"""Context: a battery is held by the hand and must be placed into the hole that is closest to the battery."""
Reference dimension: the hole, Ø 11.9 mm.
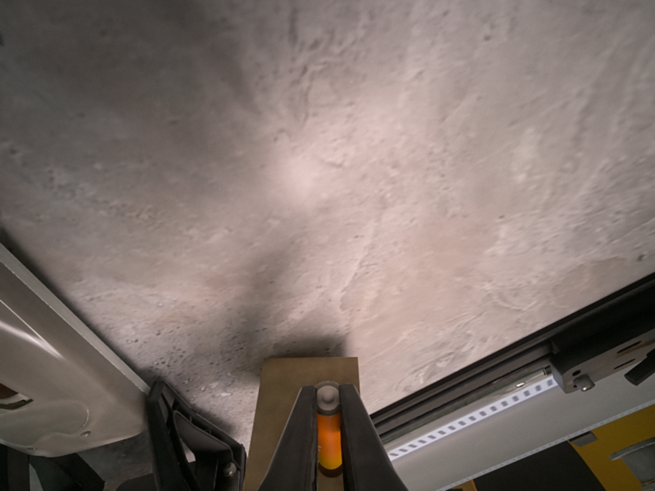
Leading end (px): (331, 453)
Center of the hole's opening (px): (331, 458)
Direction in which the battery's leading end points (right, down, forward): [0.03, 0.78, 0.62]
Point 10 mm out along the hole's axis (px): (330, 450)
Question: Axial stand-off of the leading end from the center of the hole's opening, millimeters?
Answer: Can't tell exactly when looking along the axis: roughly 0 to 14 mm. A side view would help.
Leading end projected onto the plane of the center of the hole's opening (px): (331, 457)
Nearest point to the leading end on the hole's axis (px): (331, 455)
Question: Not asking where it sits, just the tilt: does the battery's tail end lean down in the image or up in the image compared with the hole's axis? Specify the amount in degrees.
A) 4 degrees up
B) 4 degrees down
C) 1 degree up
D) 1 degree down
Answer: A
